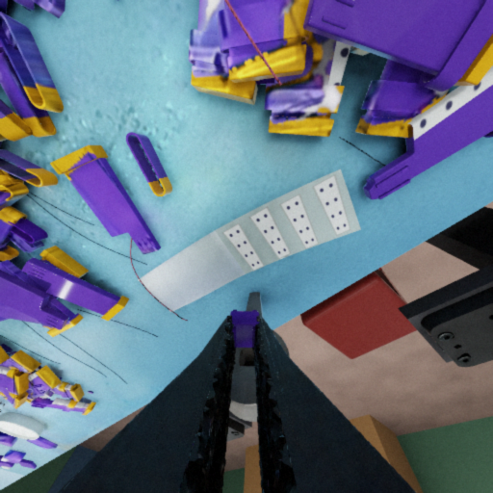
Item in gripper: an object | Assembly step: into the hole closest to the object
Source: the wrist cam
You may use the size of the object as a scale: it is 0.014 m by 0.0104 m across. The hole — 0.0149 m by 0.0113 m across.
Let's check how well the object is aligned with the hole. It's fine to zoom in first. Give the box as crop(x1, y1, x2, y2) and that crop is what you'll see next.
crop(160, 300, 310, 450)
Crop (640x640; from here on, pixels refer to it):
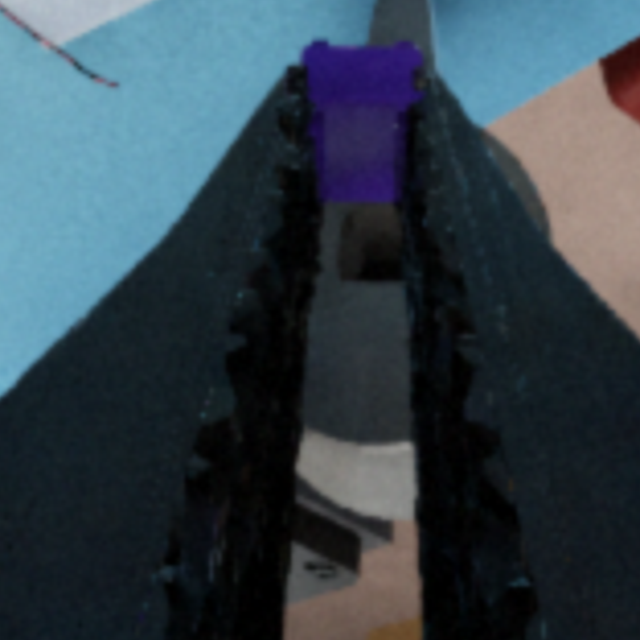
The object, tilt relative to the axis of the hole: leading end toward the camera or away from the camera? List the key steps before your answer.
Leading end at (361, 175)
20 mm back along its center line: (361, 90)
If it were straight, that would be at (332, 66)
The difference has a component of 28.8 px toward the camera
At about 6.78 px/mm, that's 28.8 / 6.78 = 4.2 mm
Its back end leans asin(4.2 / 20) = 12° that way, so its leading end points away from the camera
=> away
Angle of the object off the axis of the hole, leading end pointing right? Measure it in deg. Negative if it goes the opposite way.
-7
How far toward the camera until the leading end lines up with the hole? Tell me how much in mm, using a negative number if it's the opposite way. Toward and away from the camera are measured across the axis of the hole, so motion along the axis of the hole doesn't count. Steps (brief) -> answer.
Leading end at (361, 175), hole at (385, 242)
Gap along the axis ≈ 26.2 mm
Pushed straight in, it lands at (392, 291)
Its miss has a component of 48.7 px toward the camera
Scale that way ≈ 6.79 px/mm
Offset = 48.7 / 6.79 = 7.2 mm
=> -7.2
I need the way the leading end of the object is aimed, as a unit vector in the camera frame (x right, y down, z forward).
[0.00, 0.80, 0.59]
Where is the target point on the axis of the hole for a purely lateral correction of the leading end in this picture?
(355, 127)
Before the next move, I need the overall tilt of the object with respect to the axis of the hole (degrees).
14°
